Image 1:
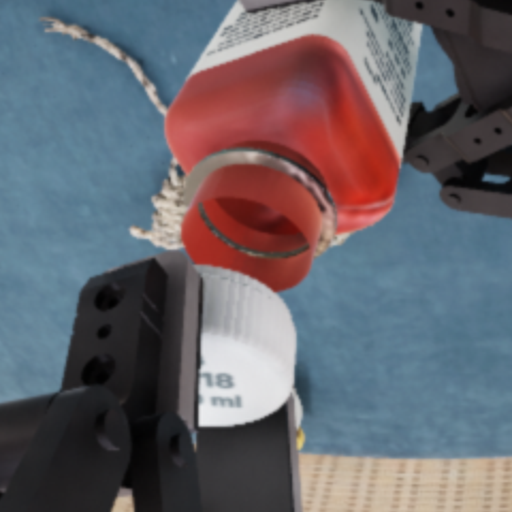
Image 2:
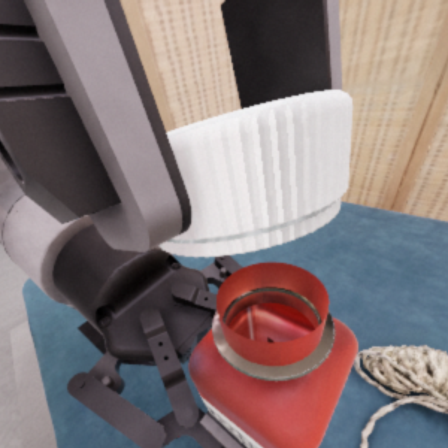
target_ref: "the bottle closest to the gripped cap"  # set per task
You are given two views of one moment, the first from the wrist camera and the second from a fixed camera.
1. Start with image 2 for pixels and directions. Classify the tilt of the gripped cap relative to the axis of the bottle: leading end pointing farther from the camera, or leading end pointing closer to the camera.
Closer
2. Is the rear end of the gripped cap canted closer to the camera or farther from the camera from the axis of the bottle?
Farther
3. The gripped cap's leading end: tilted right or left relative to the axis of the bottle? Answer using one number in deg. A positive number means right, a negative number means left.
4
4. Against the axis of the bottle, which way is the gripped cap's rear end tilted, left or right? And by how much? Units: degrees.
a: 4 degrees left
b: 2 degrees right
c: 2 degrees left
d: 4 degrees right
a
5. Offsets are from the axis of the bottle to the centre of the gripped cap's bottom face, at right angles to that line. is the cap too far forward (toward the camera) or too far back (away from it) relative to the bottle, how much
too far forward, 4.0 mm
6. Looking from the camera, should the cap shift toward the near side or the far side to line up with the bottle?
Far side
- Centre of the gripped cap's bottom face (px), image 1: [204, 319]
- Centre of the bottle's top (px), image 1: [258, 214]
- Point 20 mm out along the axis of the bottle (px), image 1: [237, 267]
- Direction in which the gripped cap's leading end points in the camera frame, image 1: [0.08, -0.57, 0.82]
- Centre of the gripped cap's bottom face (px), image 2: [242, 218]
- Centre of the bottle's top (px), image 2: [269, 320]
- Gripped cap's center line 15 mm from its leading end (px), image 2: [228, 141]
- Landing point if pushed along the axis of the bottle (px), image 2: [253, 330]
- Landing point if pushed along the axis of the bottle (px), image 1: [255, 194]
